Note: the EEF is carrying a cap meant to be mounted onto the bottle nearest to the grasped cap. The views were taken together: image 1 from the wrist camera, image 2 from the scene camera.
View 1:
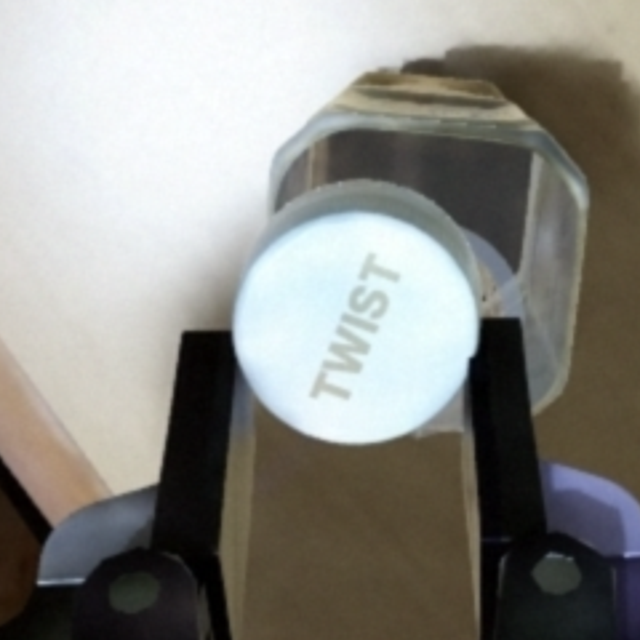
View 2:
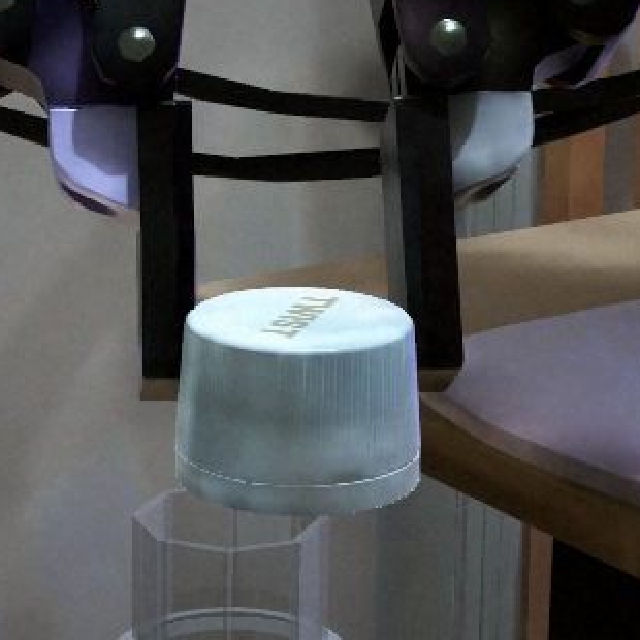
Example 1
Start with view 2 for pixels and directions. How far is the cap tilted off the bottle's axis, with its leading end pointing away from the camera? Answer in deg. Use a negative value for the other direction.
0
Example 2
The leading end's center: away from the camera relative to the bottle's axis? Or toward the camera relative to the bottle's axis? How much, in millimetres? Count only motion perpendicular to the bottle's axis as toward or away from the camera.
toward, 10 mm
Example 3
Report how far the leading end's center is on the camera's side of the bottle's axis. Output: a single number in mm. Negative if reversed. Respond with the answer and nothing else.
10
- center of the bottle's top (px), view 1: [422, 350]
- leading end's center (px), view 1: [362, 294]
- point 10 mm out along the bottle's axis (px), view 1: [423, 368]
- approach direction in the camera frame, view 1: [-0.06, -0.20, 0.98]
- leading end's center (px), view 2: [297, 473]
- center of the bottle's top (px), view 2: [231, 516]
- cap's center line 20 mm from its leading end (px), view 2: [300, 327]
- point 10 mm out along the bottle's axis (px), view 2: [232, 446]
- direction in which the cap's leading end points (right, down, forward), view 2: [-0.02, 0.97, 0.26]
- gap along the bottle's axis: 10 mm
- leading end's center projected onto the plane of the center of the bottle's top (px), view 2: [296, 543]
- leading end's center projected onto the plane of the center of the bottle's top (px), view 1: [365, 280]
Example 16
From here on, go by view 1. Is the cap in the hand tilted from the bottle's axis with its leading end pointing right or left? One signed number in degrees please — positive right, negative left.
0
